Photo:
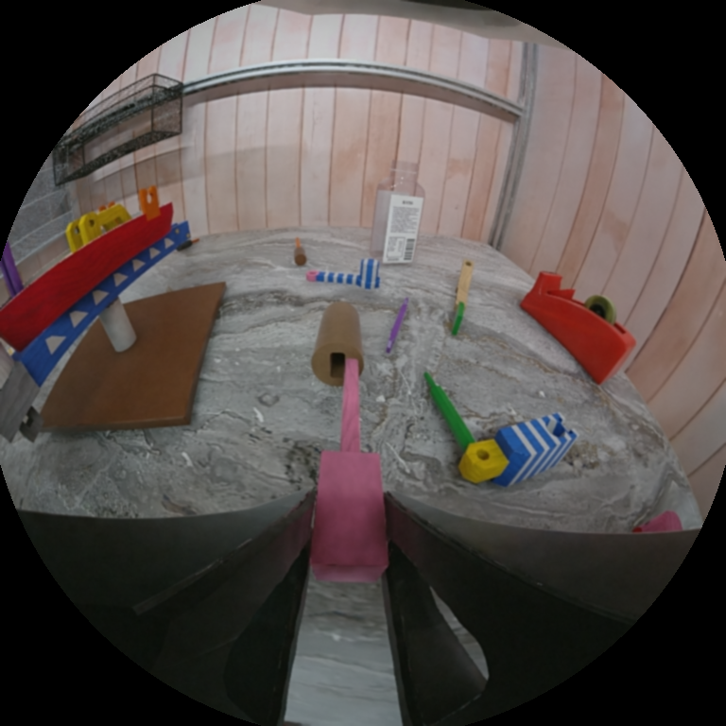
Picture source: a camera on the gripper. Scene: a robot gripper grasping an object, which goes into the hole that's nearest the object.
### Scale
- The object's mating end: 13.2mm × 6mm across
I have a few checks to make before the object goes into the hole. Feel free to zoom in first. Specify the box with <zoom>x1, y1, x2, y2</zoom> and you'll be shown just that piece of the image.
<zoom>280, 330, 410, 460</zoom>
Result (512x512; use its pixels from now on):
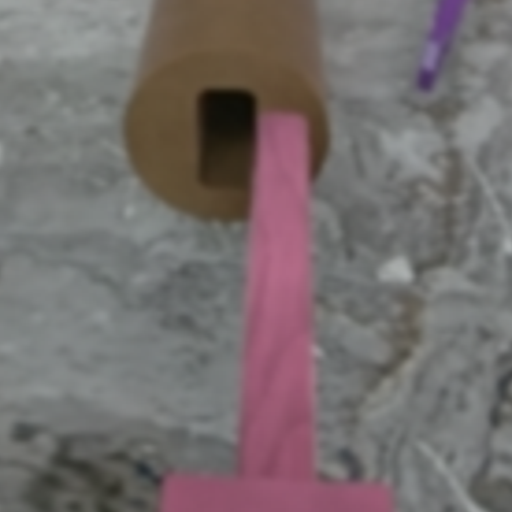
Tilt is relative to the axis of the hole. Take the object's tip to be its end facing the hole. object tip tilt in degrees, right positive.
2
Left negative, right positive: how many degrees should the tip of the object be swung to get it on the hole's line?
-2°
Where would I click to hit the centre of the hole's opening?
(226, 140)
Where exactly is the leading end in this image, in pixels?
(280, 144)
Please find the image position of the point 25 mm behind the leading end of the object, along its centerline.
(277, 272)
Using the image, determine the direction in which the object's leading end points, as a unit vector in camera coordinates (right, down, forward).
[-0.02, -0.51, 0.86]
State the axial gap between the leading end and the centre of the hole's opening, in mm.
0
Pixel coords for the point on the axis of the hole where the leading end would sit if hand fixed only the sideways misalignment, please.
(226, 141)
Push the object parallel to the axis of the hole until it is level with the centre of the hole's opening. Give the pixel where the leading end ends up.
(280, 143)
